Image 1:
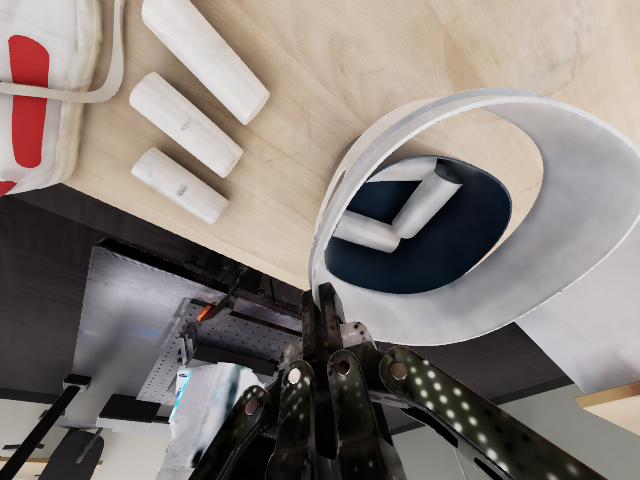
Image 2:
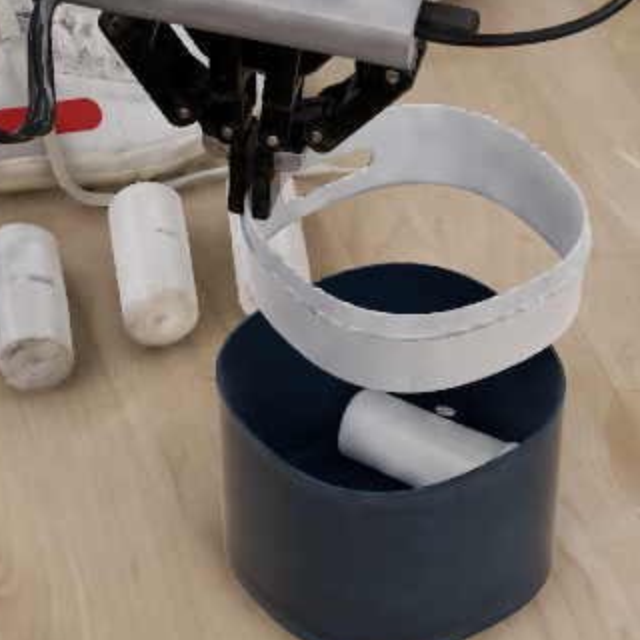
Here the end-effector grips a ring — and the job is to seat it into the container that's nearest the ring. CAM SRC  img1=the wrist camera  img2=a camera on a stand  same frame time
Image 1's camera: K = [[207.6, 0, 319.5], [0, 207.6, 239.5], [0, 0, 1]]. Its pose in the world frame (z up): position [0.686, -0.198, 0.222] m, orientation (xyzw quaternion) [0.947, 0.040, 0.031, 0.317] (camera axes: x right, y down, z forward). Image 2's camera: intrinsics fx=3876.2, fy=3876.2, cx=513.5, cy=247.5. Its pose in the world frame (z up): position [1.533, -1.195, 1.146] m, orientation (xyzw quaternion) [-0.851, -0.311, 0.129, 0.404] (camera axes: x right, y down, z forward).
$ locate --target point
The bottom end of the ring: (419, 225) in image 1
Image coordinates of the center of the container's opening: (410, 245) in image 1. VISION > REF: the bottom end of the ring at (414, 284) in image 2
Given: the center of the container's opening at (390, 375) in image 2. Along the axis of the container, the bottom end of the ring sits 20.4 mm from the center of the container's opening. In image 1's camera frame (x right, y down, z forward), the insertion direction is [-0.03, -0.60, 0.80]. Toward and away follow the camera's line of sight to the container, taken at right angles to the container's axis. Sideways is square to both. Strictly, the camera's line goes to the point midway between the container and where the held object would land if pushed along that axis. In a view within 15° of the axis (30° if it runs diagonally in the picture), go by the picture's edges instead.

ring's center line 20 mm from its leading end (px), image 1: (434, 245)
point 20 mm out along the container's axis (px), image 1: (421, 262)
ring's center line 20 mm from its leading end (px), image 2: (415, 246)
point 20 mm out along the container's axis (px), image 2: (390, 338)
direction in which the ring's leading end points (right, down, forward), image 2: [-0.05, 0.78, 0.63]
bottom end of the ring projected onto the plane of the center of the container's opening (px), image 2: (413, 322)
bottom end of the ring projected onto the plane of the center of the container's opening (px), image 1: (407, 209)
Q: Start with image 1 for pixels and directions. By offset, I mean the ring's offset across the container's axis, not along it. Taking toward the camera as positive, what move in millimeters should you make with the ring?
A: -32.3 mm
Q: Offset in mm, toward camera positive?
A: 32.3 mm
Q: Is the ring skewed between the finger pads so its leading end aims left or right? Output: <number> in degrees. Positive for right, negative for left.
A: +3
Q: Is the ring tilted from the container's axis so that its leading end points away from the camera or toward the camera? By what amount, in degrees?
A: 1 degree away
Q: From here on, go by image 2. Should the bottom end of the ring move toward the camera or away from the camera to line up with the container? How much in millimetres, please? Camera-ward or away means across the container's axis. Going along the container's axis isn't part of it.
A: 33.2 mm toward
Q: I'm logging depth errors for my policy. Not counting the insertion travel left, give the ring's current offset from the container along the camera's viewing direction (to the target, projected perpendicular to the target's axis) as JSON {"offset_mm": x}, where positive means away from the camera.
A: {"offset_mm": 33.2}
